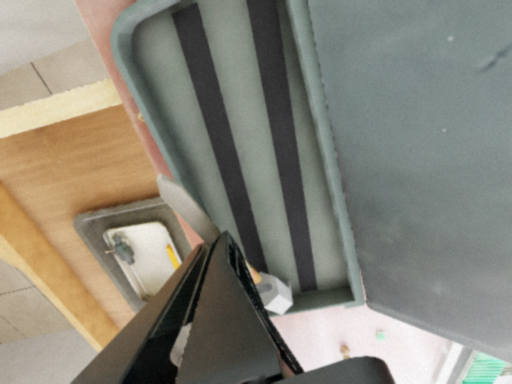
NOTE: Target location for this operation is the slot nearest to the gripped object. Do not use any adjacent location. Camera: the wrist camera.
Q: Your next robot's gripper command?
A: Swing the gripped object's back end 4 degrees right and 12 degrees toward the bottom of the picture, pivoting on its leading end. Roll it 7 degrees clockwise, as seen from its back end. Shift the gripped object 5.0 mm right and 3.8 mm toward the bottom of the picture. Then guide it straight in.
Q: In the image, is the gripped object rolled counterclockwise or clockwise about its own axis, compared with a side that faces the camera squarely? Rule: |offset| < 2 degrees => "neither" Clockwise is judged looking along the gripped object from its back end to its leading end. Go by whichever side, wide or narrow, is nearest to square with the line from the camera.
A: Clockwise
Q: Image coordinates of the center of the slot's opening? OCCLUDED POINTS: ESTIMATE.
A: [262, 288]
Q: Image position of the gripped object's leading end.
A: [253, 282]
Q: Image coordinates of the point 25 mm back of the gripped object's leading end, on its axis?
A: [235, 261]
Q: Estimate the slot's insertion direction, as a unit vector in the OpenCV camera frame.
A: [0.32, 0.49, 0.81]
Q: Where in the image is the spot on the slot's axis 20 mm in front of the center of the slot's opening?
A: [250, 281]
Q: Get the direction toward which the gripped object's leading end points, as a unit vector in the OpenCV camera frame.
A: [0.37, 0.65, 0.66]
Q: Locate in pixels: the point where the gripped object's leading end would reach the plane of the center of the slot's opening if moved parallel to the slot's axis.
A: [254, 282]
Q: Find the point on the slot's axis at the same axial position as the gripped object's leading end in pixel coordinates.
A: [262, 288]
